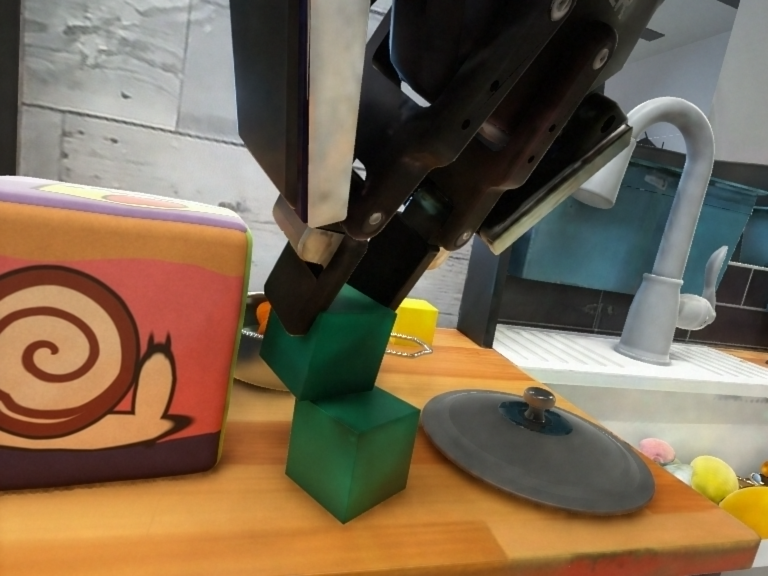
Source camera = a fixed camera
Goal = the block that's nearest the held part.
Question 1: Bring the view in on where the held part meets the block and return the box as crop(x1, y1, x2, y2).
crop(30, 170, 420, 560)
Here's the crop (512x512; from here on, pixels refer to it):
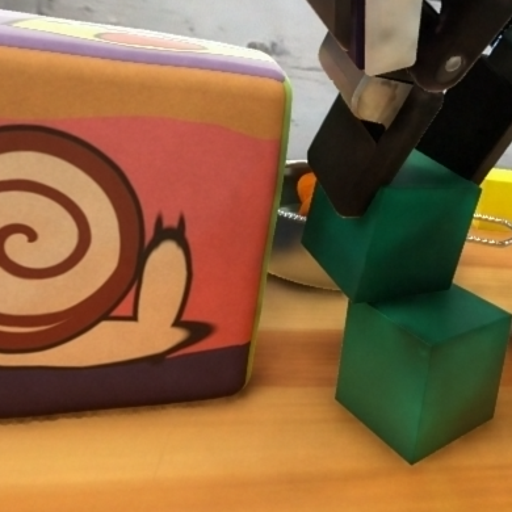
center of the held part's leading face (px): (374, 266)
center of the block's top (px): (432, 302)
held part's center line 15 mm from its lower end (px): (389, 215)
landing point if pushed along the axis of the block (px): (373, 277)
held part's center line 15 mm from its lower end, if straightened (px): (382, 212)
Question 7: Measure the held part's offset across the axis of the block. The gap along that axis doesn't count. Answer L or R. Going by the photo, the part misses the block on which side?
L
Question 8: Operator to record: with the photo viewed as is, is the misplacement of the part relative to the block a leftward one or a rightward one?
Leftward
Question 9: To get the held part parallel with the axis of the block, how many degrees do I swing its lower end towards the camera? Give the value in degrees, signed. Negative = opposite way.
+5.6
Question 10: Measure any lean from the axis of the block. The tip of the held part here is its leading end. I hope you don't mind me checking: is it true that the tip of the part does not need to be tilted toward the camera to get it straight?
No
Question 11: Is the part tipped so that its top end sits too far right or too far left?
right
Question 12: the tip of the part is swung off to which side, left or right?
left
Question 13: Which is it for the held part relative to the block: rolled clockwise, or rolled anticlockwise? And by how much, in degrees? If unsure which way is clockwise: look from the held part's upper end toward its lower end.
6.9 deg clockwise
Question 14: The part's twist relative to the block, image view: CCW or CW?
CW
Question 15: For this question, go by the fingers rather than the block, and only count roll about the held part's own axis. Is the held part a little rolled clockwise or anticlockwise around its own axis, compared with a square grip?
clockwise
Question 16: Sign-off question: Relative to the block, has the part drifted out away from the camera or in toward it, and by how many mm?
Out away from the camera, 10 mm
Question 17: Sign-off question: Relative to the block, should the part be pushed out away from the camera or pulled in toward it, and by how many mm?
In toward the camera, 10 mm
